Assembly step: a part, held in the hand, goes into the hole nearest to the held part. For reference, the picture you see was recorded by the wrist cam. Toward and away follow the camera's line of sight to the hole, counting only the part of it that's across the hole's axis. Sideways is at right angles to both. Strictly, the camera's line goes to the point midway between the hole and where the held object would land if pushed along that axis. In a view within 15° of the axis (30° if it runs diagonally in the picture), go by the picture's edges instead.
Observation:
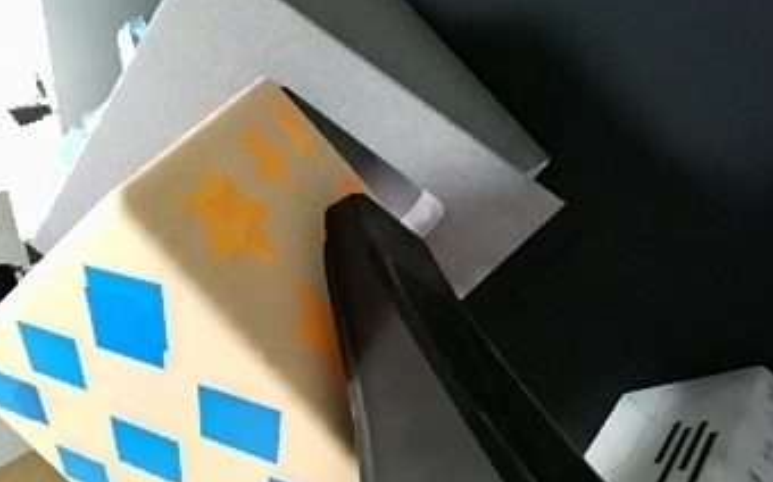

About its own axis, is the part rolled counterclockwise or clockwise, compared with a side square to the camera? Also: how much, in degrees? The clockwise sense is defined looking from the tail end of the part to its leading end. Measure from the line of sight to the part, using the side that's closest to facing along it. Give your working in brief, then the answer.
Across its leading end, its midline runs from [186, 153] to [339, 318]
Square to the camera, that would run from [166, 185] to [369, 295]
So it's rolled about 23° clockwise
Final answer: Clockwise, 23°
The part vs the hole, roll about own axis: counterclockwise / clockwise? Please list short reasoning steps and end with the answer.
Across its leading end, its midline runs from [186, 153] to [339, 318]
Matched to the hole, that would run from [173, 171] to [358, 306]
So it's rolled about 13° clockwise
Final answer: Clockwise
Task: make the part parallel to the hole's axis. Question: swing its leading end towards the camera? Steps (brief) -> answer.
If it were straight, the part would be seen about 19° from end-on
It's seen about 36° from end-on
Its tail end leans 36 - 19 = 17° away from the camera, so its leading end points towards the camera
Final answer: No
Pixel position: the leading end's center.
[264, 238]
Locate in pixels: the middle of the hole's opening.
[289, 224]
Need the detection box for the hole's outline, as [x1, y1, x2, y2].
[156, 74, 452, 356]
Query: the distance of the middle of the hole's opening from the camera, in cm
12.7 cm
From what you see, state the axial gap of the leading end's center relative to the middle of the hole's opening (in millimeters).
23.7 mm
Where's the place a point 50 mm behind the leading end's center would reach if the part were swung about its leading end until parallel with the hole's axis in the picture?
[206, 348]
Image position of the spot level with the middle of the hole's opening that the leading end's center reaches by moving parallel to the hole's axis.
[277, 215]
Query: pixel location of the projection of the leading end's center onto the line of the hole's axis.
[280, 250]
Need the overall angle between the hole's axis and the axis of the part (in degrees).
16°
